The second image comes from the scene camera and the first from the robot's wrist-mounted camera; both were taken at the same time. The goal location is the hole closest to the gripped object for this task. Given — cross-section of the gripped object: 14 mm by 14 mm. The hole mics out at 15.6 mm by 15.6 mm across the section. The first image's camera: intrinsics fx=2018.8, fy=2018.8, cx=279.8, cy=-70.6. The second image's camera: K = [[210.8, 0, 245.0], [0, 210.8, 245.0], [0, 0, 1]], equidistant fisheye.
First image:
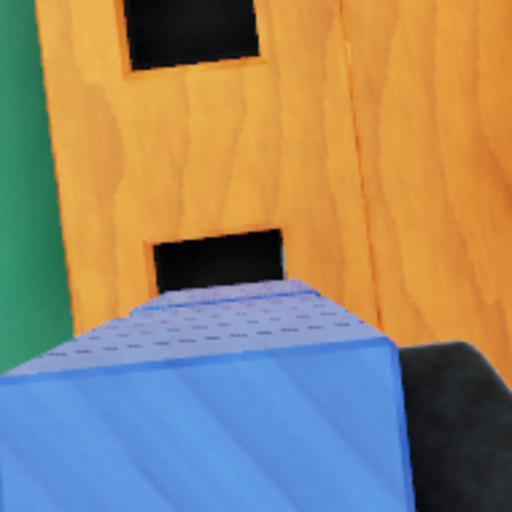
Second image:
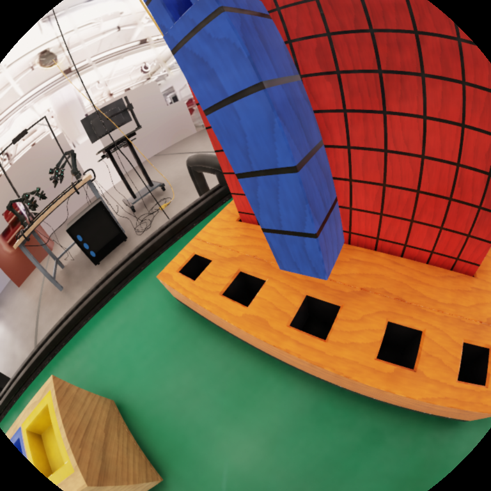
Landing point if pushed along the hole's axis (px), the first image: [234, 300]
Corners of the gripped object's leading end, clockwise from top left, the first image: [164, 292], [300, 278], [314, 417], [177, 432]
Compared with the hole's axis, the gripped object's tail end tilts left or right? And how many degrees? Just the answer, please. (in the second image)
8° left
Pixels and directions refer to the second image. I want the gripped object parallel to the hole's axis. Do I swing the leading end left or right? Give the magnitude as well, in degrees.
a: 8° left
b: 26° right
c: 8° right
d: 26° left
a
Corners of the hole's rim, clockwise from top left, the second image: [305, 292], [342, 304], [326, 340], [287, 325]
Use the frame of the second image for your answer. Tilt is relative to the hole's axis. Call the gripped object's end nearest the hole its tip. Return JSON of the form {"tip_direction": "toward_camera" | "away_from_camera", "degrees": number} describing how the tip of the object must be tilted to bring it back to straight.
{"tip_direction": "away_from_camera", "degrees": 3}
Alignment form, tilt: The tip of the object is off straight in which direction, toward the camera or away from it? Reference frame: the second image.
The tip is off straight by 3° toward the camera.
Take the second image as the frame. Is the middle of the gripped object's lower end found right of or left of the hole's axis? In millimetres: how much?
0 mm
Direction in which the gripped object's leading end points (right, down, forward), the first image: [-0.01, 0.16, 0.99]
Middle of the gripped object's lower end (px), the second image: [313, 255]
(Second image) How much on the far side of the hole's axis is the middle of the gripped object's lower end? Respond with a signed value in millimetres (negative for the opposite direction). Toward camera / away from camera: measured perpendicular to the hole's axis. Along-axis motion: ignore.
+1
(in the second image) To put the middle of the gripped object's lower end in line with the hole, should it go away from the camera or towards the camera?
Towards
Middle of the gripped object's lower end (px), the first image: [239, 354]
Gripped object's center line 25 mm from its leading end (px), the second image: [285, 170]
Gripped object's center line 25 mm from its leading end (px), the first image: [237, 369]
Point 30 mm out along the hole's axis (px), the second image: [312, 266]
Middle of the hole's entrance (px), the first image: [224, 302]
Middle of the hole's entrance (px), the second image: [315, 315]
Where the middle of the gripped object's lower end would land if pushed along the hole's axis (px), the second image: [316, 312]
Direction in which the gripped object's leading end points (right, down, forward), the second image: [0.40, 0.73, 0.56]
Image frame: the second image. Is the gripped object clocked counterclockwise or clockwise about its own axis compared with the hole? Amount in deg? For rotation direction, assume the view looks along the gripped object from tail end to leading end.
1° clockwise
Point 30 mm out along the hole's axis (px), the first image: [228, 351]
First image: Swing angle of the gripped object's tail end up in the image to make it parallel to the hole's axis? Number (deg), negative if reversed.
-8
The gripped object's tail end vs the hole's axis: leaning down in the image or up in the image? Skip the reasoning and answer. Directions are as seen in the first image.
Up
